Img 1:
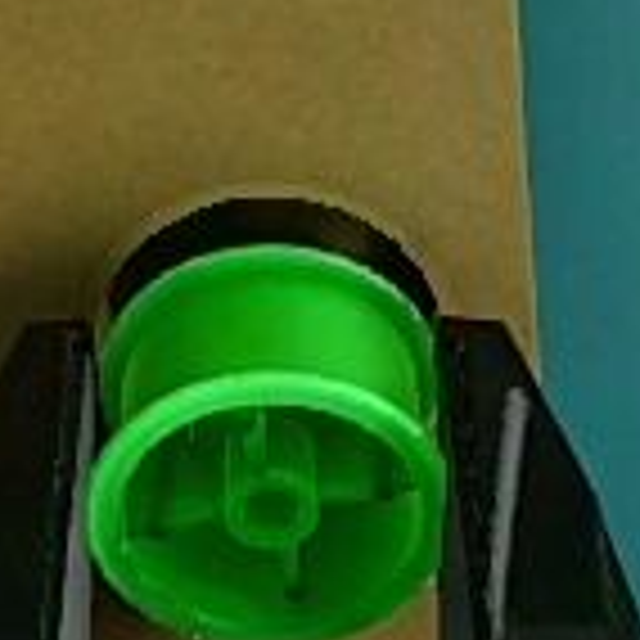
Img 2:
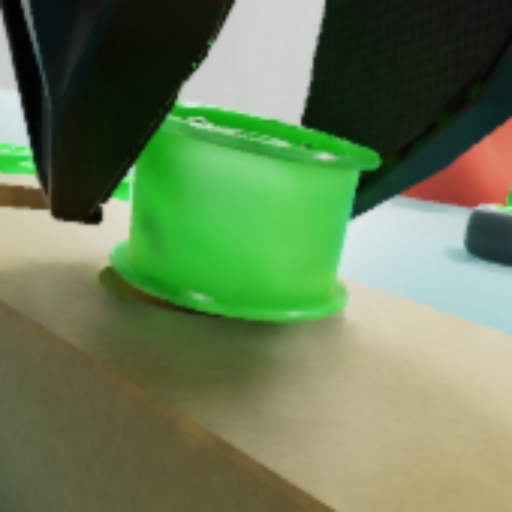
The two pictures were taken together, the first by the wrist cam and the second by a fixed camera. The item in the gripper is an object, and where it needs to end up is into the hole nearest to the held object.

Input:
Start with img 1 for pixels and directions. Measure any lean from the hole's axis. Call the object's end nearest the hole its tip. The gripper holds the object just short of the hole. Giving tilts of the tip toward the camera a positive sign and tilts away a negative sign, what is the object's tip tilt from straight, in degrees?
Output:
+5°
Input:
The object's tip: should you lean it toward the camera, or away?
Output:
away
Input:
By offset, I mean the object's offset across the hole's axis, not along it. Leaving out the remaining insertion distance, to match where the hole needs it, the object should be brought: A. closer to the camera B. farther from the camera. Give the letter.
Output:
A
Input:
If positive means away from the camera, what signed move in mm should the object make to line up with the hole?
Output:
-1.9 mm
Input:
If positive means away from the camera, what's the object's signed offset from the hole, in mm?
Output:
+1.9 mm
